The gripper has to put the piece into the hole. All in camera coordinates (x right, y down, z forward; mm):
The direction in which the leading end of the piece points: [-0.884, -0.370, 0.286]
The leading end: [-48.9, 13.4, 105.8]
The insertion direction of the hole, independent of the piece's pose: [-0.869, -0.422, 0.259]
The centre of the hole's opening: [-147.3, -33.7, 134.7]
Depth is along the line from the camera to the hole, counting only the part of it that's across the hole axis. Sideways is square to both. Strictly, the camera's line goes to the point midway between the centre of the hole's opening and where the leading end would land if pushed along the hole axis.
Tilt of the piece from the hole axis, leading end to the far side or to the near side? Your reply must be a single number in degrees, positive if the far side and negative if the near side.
+3
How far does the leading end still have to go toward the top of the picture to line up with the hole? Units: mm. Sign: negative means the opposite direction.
-0.8
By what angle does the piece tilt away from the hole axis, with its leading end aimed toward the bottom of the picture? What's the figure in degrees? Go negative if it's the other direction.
+2
